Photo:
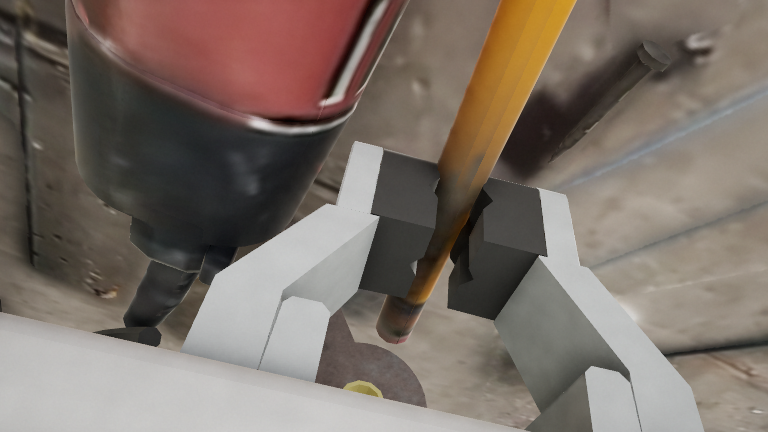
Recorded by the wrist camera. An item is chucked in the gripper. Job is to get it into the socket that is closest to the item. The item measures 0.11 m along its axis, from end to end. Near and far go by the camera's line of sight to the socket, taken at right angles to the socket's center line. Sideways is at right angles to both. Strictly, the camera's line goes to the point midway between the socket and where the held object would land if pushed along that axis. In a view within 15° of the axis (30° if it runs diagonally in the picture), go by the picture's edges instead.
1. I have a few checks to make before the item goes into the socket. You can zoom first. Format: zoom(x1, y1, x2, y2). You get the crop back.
zoom(210, 182, 460, 432)
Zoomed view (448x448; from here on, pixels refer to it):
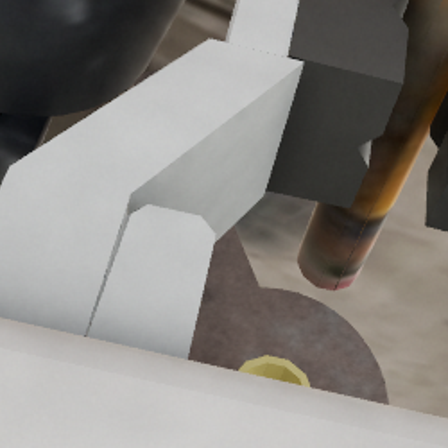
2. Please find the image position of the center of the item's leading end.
(325, 268)
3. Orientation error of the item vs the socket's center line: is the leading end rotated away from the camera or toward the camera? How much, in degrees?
0 degrees
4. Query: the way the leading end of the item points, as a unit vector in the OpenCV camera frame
[-0.21, 0.65, 0.73]
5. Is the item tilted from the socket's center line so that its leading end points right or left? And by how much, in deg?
1 degree left
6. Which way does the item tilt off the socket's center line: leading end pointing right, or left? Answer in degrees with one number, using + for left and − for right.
1
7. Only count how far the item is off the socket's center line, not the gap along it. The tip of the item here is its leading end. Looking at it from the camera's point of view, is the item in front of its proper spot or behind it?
behind
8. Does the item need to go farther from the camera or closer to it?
Closer to the camera, by 4.4 mm.
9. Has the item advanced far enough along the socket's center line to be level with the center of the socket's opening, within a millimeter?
no
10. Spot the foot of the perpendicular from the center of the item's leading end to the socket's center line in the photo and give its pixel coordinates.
(313, 296)
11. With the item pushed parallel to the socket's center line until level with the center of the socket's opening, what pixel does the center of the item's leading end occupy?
(282, 372)
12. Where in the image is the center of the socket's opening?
(271, 397)
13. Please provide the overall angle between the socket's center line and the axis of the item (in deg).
1
